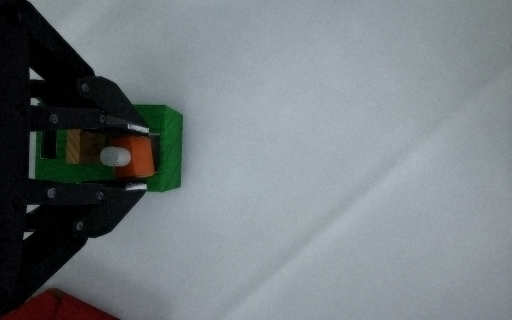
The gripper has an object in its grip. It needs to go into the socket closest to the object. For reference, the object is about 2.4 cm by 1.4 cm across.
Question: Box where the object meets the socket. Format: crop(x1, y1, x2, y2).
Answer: crop(90, 100, 190, 200)
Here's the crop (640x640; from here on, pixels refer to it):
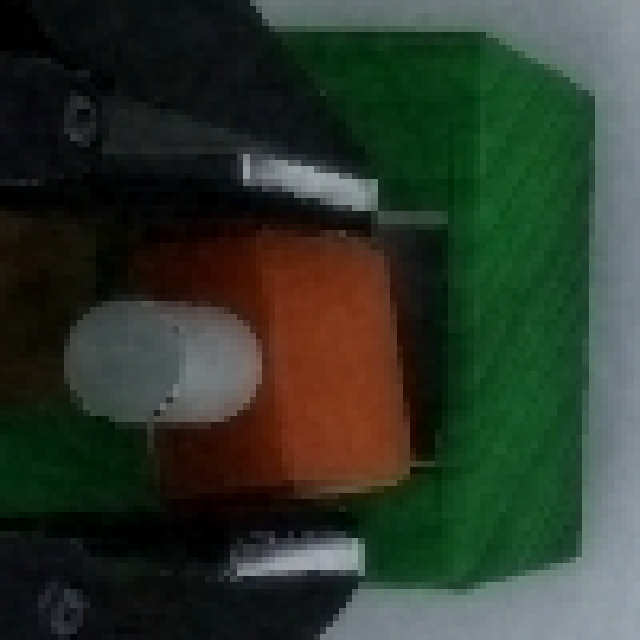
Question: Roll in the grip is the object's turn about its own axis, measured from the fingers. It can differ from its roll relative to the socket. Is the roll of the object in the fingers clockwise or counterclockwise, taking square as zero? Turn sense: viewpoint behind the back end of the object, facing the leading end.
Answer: Counterclockwise
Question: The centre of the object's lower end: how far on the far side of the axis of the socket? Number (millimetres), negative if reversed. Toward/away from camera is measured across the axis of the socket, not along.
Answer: 0
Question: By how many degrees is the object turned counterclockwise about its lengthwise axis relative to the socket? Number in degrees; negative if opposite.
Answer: 10
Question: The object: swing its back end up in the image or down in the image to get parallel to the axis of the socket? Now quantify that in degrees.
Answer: 0°
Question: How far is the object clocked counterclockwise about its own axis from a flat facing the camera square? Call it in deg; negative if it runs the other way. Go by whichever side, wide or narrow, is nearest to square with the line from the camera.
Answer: 11
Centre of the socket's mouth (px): (362,337)
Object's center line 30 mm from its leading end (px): (166,363)
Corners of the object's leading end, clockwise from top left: (261,265), (388,246), (418,477), (291,495)
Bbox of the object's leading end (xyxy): [261, 246, 418, 495]
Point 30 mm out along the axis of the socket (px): (200,323)
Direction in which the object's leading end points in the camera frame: [0.06, 0.01, 1.00]
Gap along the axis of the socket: 4 mm
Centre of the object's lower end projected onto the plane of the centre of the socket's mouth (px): (358,371)
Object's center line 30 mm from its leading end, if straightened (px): (168,364)
